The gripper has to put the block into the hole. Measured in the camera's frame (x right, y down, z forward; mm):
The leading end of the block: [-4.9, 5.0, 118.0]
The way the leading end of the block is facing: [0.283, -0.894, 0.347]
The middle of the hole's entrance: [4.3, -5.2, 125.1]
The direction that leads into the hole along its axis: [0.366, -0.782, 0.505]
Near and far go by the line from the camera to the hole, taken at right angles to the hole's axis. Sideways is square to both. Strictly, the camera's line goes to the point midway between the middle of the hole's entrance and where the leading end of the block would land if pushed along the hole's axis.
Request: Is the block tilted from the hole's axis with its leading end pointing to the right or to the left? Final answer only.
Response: left

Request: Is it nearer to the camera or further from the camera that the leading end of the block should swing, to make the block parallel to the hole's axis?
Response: further

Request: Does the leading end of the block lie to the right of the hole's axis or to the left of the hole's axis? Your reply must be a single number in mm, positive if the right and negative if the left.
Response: -4
